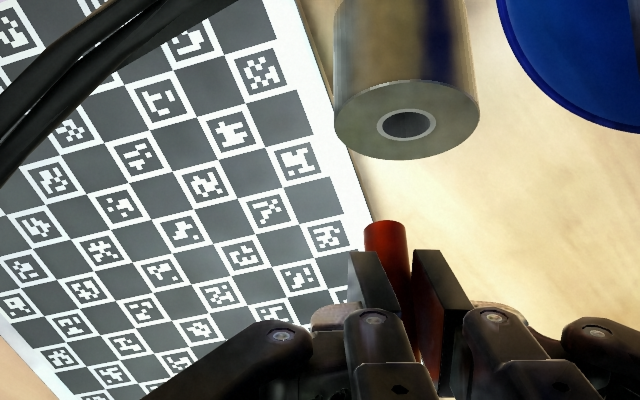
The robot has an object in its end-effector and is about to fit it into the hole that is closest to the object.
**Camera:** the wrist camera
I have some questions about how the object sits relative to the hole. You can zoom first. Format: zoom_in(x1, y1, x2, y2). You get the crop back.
zoom_in(240, 60, 510, 330)
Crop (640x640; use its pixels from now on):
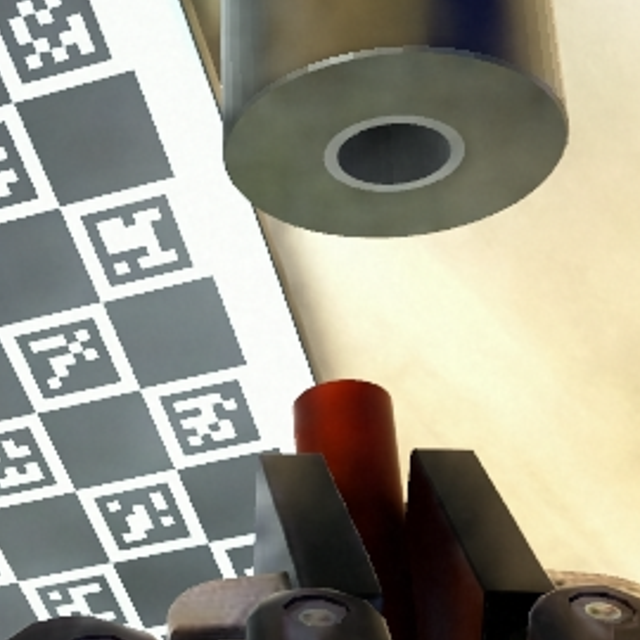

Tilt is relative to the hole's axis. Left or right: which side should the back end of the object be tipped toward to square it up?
Left

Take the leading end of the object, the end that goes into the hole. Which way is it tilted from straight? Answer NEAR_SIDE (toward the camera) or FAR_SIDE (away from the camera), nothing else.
FAR_SIDE

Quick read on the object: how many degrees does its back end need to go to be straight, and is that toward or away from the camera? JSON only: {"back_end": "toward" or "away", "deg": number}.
{"back_end": "away", "deg": 4}

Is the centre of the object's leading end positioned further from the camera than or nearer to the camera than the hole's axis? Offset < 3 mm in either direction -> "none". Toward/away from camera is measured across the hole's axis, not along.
further

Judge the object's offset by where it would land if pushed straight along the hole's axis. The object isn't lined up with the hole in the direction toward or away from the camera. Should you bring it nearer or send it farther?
Nearer

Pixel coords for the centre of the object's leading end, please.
[341, 400]

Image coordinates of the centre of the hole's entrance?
[393, 154]

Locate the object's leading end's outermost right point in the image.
[392, 396]

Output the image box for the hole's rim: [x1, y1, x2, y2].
[337, 123, 451, 184]

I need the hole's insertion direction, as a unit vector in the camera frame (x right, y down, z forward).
[0.00, -0.90, 0.44]

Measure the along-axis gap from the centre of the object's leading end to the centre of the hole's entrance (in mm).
29 mm

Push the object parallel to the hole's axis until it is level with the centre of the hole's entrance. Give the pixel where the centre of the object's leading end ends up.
[331, 193]

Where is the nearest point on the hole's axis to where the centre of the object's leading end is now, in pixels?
[408, 369]

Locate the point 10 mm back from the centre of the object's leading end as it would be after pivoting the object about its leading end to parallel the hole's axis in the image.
[345, 477]
